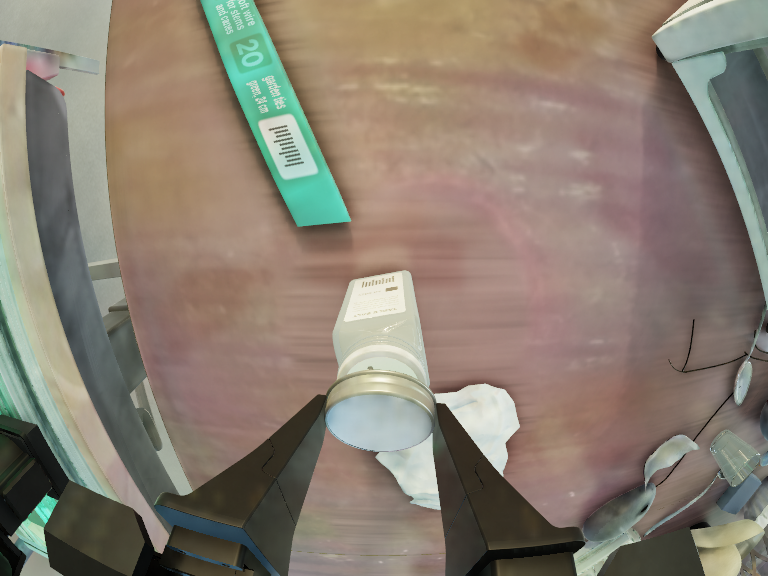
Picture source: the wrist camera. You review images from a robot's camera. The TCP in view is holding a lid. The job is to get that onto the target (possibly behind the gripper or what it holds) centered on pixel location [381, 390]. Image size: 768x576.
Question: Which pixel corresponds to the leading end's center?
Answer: (380, 404)

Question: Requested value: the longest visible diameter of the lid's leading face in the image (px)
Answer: 111 px

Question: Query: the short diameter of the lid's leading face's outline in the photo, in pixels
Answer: 66 px

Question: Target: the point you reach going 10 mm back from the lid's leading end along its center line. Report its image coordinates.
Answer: (379, 425)

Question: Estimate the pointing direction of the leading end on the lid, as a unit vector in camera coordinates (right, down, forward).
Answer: [0.05, -0.58, 0.81]

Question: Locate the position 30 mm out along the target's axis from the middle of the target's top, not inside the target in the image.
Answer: (379, 436)

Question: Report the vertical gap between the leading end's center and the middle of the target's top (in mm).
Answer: 10.0 mm

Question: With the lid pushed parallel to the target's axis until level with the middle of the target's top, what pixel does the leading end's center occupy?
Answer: (381, 390)

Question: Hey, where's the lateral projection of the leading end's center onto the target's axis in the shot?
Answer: (380, 404)

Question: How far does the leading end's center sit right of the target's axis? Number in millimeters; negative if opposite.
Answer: 0.1

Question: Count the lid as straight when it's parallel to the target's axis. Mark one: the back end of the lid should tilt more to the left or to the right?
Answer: right

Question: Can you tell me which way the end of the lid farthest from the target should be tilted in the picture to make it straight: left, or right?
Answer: Right

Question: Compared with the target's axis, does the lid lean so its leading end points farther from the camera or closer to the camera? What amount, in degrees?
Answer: Closer, 17.1 deg

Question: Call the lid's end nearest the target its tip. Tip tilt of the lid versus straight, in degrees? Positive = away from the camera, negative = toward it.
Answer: -17.1°

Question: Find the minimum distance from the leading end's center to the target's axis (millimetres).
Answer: 0.1 mm
